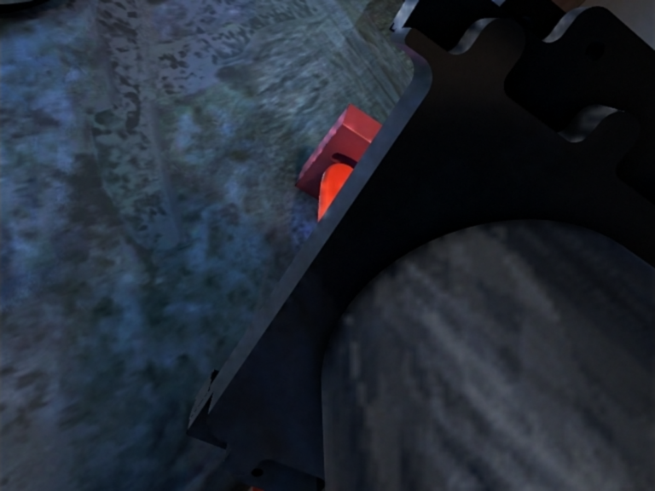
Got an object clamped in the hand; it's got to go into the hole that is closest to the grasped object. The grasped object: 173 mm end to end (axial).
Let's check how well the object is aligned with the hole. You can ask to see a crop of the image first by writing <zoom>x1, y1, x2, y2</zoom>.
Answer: <zoom>300, 110, 400, 210</zoom>
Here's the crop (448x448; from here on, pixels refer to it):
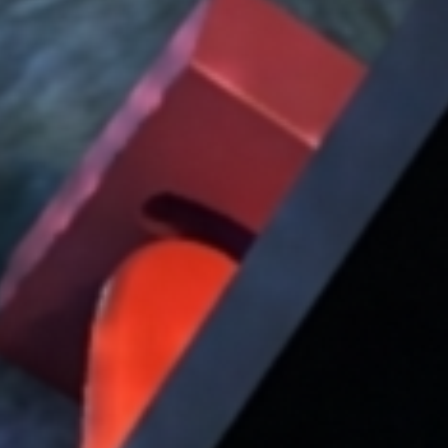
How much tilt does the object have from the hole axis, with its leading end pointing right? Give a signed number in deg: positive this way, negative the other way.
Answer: -5.2
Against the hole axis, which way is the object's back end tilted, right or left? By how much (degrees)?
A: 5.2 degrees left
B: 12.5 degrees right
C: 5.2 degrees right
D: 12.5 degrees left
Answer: C
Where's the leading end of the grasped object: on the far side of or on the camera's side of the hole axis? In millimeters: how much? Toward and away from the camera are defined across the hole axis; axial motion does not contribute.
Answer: Far side, 2.2 mm
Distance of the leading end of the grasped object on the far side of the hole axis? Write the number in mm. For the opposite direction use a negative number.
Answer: +2.2
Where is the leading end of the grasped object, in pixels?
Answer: (210, 267)
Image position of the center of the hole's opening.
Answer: (231, 251)
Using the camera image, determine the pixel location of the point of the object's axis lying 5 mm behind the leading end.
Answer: (205, 294)
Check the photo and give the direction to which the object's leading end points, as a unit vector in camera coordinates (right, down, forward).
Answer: [0.14, -0.73, 0.67]
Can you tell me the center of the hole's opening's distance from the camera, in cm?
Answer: 23.6 cm
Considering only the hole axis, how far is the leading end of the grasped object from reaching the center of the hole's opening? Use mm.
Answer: 1.2 mm
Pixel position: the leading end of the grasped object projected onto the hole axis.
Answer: (229, 258)
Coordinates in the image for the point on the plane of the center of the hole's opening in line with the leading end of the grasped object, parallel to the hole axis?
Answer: (212, 261)
